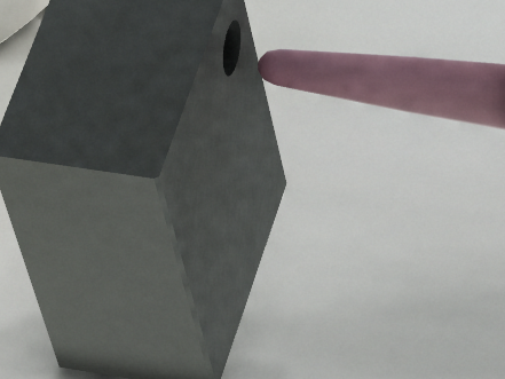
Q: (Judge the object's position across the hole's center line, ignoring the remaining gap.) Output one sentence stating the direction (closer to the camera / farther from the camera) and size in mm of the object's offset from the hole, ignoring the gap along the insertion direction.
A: The object is 6.8 mm farther from the camera.
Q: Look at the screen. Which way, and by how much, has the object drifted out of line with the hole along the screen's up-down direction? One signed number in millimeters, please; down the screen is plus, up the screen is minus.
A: +2.0 mm
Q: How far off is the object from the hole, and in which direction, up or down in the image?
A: 2.0 mm down
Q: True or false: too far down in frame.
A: True
